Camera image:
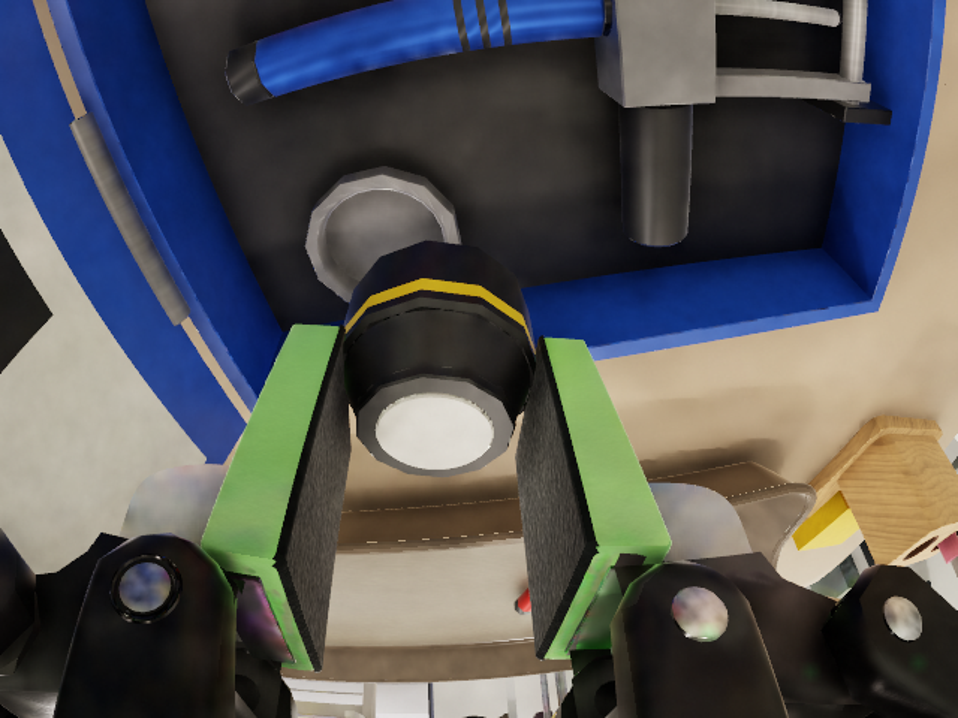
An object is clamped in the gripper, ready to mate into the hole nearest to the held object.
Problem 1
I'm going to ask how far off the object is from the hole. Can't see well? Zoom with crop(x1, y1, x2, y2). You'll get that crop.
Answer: crop(190, 0, 760, 570)
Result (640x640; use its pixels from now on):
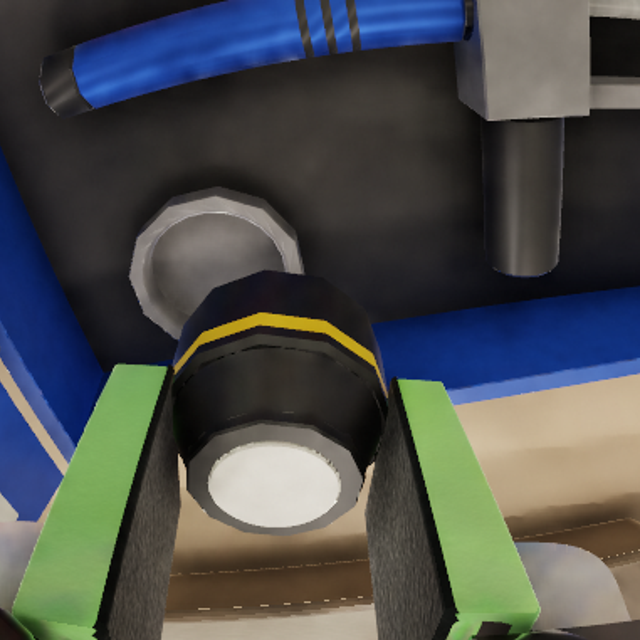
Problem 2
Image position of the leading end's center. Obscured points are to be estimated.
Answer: [279, 354]
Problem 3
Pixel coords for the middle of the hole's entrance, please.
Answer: [215, 278]
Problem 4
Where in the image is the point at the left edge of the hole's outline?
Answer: [144, 272]
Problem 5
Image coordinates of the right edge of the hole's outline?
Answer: [287, 286]
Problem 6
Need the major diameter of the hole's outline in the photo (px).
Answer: 142 px
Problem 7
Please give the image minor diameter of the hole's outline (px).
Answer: 123 px
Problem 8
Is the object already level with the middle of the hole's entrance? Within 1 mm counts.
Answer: No
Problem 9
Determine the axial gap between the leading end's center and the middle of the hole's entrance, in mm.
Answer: 43 mm
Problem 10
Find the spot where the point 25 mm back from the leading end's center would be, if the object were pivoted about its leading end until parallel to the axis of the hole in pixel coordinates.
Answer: [279, 490]
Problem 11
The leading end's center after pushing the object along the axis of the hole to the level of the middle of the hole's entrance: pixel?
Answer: [281, 230]
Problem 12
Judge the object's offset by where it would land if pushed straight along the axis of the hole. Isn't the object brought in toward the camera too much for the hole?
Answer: Yes
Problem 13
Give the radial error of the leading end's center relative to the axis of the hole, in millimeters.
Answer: 18 mm
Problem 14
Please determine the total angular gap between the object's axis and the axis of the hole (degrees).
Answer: 1.3°
